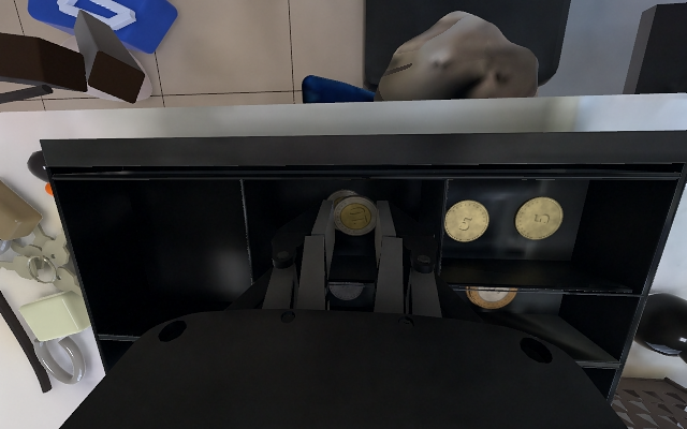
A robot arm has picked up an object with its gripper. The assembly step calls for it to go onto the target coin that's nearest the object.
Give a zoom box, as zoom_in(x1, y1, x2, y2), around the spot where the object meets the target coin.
zoom_in(300, 150, 410, 260)
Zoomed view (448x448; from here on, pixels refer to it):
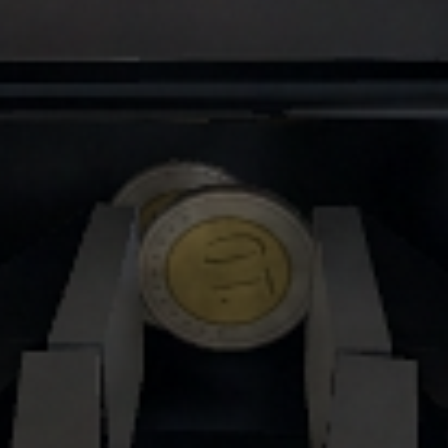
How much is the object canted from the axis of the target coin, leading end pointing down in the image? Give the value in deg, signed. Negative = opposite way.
-18
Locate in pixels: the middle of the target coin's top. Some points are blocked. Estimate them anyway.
(183, 249)
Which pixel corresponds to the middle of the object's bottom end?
(228, 266)
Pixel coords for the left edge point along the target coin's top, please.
(97, 247)
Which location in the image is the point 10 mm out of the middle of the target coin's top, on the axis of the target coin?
(178, 264)
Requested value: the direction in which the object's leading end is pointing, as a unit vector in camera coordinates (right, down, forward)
[0.06, -0.52, 0.85]
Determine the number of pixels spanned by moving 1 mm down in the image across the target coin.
6.4
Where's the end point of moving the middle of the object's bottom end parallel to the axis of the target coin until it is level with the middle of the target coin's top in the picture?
(229, 252)
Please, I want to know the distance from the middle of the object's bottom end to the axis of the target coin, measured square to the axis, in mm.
7 mm
